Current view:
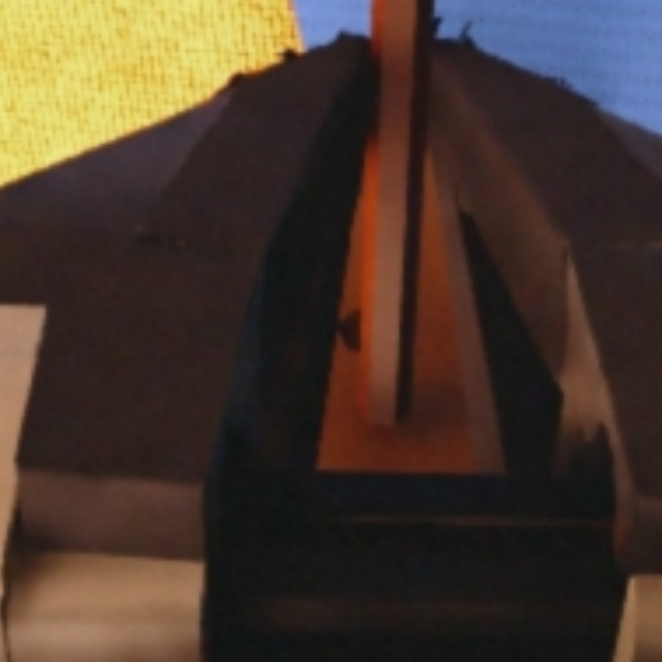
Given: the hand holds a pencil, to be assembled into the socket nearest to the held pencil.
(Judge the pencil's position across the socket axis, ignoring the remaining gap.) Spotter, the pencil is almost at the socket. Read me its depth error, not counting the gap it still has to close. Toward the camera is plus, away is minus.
+16.7 mm
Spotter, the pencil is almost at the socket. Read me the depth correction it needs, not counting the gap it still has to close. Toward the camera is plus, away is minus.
-16.7 mm
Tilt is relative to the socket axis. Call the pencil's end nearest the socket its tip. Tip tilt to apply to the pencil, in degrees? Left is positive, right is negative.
+9°
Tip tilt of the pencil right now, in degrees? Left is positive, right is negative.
-9°
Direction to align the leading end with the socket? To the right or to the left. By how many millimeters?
left, 4.6 mm
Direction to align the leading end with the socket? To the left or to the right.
left
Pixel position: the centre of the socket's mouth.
x=369, y=333
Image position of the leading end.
x=384, y=410
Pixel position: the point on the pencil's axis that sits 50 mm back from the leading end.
x=401, y=92
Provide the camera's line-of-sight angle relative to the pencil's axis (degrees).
46 deg
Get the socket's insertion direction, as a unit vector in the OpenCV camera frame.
[-0.18, 0.82, 0.54]
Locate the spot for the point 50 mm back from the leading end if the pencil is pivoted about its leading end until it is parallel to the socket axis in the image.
x=466, y=100
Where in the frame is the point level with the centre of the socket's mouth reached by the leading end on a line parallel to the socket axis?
x=381, y=421
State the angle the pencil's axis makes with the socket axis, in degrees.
9 deg
